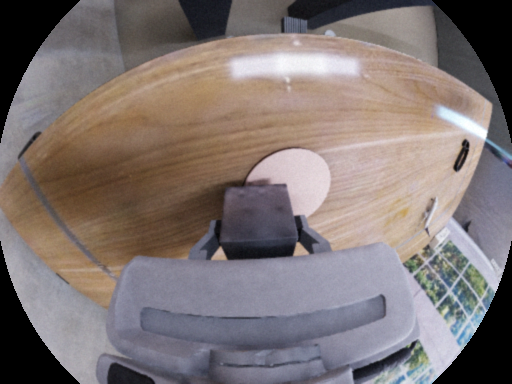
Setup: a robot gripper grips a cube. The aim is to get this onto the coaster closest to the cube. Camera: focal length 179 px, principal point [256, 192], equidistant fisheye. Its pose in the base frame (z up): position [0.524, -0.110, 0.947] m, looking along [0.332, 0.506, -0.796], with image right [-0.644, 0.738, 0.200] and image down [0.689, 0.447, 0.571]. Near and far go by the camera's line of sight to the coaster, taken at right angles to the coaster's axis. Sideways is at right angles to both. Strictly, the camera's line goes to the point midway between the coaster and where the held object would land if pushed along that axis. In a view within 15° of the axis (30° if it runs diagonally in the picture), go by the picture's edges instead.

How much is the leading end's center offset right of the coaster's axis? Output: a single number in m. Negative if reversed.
-0.0338
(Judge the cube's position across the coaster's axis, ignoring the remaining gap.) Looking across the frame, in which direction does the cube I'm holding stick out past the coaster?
To the left.
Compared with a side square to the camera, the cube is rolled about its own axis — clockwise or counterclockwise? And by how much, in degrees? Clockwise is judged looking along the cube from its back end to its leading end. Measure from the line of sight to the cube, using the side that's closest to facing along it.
Counterclockwise, 1 degree
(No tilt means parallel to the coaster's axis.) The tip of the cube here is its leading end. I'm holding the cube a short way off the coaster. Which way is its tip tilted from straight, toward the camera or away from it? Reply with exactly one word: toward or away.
toward
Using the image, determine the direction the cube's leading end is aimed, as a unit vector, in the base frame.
[-0.22, 0.02, -0.97]
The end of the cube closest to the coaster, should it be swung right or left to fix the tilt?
It should be swung left.
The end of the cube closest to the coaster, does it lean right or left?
It leans right.
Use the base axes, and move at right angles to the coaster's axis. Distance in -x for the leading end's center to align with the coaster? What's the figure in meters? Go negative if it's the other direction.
+0.0257
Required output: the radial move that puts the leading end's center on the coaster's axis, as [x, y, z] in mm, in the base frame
[-25.7, 24.4, 0.0]
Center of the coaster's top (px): [289, 193]
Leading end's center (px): [257, 206]
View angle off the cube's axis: 49 degrees
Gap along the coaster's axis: 0.0084 m
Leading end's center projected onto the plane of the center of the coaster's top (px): [255, 200]
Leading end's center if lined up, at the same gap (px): [292, 198]
